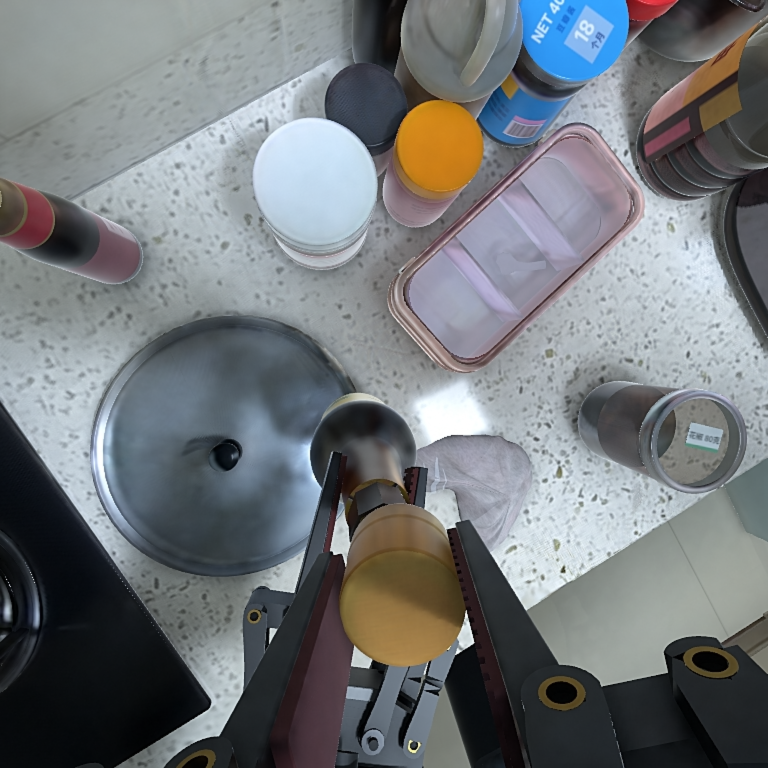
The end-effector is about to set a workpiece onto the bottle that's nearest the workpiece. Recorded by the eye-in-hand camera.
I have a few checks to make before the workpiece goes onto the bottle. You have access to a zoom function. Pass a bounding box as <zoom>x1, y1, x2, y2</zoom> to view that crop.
<zoom>290, 400, 570, 680</zoom>
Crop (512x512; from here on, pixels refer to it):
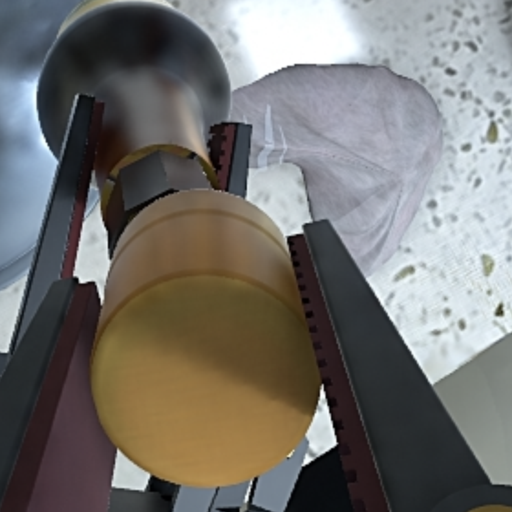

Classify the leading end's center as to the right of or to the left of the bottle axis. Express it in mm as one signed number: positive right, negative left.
4.0

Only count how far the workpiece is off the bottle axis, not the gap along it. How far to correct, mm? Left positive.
4.0 mm

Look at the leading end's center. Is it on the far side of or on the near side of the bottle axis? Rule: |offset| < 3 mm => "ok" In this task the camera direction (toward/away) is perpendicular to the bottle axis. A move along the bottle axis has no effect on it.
Near side

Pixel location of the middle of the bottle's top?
(174, 251)

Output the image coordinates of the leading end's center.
(202, 275)

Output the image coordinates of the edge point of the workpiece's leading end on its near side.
(177, 190)

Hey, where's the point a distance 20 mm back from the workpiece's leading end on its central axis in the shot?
(204, 337)

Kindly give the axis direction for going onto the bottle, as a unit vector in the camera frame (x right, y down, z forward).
[-0.10, -0.08, 0.99]

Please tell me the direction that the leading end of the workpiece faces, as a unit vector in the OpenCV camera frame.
[0.02, -0.14, 0.99]

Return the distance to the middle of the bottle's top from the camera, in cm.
19.8 cm

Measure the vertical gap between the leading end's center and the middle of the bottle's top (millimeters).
33.1

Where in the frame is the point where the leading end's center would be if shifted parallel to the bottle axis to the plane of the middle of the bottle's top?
(181, 210)
